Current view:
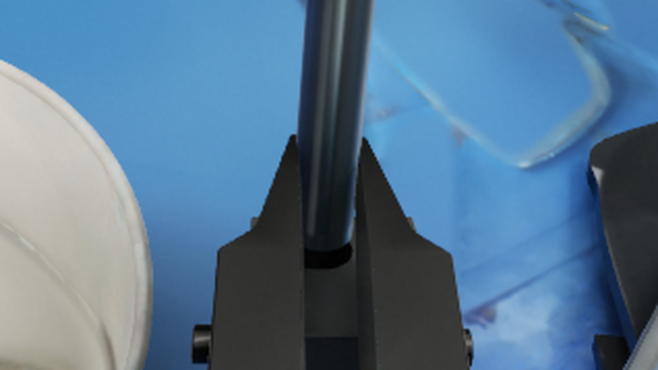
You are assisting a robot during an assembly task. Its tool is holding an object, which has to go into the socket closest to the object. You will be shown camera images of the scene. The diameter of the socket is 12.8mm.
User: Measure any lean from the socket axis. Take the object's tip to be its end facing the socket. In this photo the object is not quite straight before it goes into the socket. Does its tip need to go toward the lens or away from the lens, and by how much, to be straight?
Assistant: Toward the lens, 6°

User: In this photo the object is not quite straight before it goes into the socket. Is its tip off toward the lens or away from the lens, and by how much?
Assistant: Away from the lens, 6°

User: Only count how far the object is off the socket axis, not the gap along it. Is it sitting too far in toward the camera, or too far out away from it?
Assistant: Too far out away from it

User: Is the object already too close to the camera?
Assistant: No

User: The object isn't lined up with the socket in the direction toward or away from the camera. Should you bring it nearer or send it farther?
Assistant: Nearer
